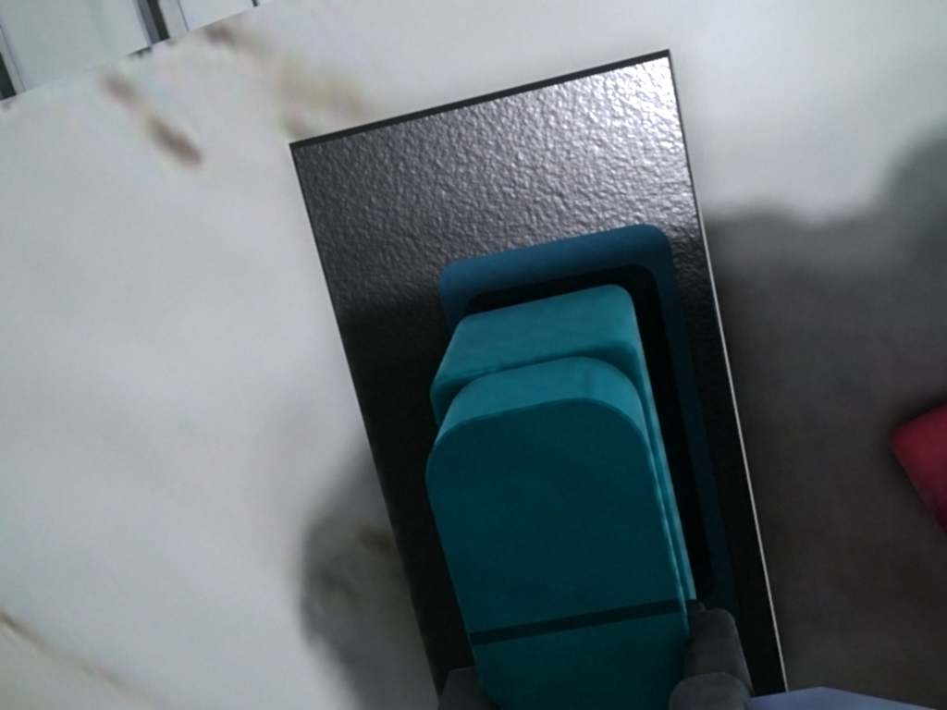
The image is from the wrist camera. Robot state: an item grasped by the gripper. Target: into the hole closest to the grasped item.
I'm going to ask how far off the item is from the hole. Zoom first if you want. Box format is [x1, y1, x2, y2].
[180, 80, 770, 670]
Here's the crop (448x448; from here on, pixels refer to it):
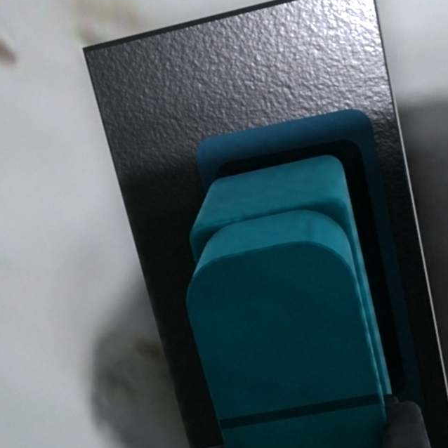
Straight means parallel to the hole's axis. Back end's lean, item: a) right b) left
a
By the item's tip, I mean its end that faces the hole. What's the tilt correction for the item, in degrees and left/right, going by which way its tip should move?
5° right
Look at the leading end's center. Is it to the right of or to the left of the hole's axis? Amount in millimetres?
2 mm left
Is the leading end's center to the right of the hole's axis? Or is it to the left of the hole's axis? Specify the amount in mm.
2 mm left
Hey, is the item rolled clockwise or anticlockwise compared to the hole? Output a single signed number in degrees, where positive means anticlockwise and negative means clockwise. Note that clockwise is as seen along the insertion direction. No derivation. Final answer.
1
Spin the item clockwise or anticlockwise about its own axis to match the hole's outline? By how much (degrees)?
1° clockwise
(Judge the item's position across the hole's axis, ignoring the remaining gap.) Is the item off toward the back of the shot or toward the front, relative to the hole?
Toward the back
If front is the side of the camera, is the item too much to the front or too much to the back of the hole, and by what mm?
Too much to the back, 1 mm.
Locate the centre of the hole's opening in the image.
(311, 281)
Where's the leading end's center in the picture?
(301, 291)
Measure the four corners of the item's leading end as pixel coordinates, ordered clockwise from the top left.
(205, 181), (339, 151), (392, 395), (267, 416)
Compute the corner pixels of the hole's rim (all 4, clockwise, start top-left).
(212, 165), (357, 136), (408, 395), (270, 410)
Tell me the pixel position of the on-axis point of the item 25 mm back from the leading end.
(300, 334)
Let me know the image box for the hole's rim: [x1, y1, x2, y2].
[212, 136, 408, 410]
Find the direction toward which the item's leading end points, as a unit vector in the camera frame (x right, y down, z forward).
[0.11, -0.27, 0.96]
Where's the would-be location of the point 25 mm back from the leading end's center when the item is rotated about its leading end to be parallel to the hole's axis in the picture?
(289, 333)
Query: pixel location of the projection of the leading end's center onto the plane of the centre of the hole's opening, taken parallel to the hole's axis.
(303, 284)
